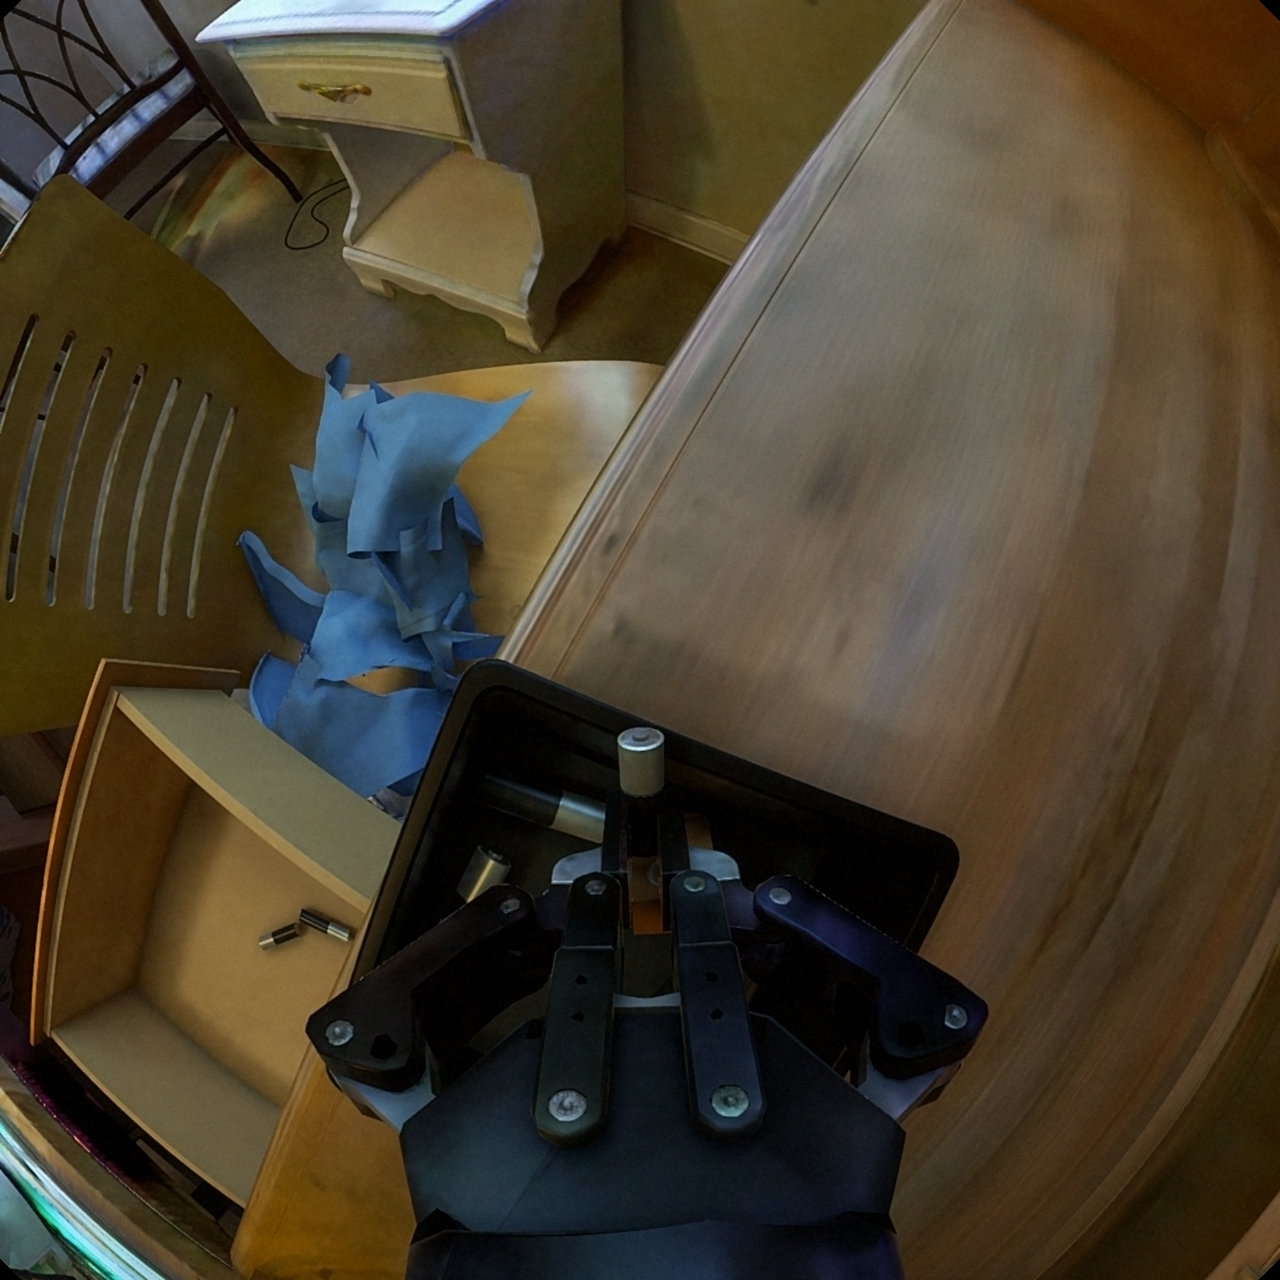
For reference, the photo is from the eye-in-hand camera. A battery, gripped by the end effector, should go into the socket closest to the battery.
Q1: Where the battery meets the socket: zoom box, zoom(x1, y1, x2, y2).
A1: zoom(530, 720, 740, 930)
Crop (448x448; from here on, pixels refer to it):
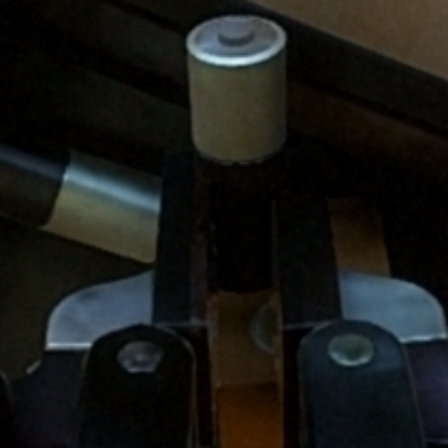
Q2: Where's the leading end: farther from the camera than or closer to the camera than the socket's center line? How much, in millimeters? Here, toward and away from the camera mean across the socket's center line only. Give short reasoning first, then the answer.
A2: Leading end at (245, 271), socket at (304, 325)
Gap along the axis ≈ 9.9 mm
Pushed straight in, it lands at (246, 314)
Its miss has a component of 11.8 px farther from the camera
Scale that way ≈ 5.25 px/mm
Offset = 11.8 / 5.25 = 2.2 mm
So: farther, 2.2 mm
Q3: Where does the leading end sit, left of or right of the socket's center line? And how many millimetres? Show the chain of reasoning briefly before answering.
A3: Leading end at (245, 271), socket at (304, 325)
Gap along the axis ≈ 9.9 mm
Pushed straight in, it lands at (246, 314)
Its miss has a component of 58.0 px left
Scale that way ≈ 6.88 px/mm
Offset = 58.0 / 6.88 = 8.4 mm
So: left, 8.4 mm
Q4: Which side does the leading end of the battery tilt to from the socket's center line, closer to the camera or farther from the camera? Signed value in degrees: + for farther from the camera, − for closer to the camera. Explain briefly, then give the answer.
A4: If it were straight, the battery would be seen about 41° from end-on
It's seen about 41° from end-on
Its back end leans 41 - 41 = 0°
So: 0
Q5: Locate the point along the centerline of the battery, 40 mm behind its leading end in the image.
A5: (236, 54)
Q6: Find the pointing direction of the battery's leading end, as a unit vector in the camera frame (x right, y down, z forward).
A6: [0.03, 0.87, 0.49]
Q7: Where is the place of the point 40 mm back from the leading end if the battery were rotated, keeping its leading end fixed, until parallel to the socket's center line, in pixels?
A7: (236, 56)
